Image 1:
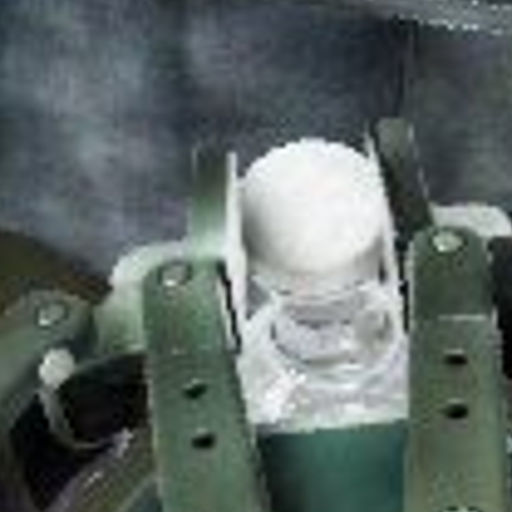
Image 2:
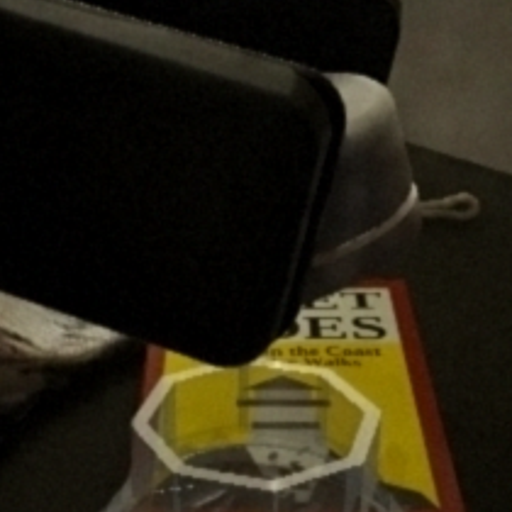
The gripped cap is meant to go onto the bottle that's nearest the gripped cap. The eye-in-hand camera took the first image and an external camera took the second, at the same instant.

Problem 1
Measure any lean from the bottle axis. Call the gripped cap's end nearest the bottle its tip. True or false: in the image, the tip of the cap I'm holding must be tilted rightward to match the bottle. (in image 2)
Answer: False

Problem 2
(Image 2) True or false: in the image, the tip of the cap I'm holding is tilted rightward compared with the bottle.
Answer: True

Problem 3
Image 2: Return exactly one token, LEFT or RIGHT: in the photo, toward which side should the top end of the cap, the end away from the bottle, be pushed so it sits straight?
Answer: RIGHT

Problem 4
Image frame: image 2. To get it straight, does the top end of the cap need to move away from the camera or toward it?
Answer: Toward

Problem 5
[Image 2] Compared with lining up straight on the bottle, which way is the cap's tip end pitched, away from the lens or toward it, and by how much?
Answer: Toward the lens, 4°
